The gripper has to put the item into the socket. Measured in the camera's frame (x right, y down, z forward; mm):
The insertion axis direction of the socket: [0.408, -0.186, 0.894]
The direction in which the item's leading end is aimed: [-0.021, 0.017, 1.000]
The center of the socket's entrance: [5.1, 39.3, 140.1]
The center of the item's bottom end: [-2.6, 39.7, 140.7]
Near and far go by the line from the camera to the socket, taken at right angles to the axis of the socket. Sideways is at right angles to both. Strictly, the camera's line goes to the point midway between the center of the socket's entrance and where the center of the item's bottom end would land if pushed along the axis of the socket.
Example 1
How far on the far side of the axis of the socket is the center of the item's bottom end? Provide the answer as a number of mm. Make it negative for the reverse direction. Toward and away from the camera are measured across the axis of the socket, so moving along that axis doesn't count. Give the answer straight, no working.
4.8
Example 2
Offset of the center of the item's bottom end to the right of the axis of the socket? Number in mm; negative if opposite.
-5.4
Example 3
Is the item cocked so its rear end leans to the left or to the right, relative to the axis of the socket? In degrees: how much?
right, 11°
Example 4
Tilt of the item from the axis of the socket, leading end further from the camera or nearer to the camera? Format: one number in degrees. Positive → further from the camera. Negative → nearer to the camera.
26
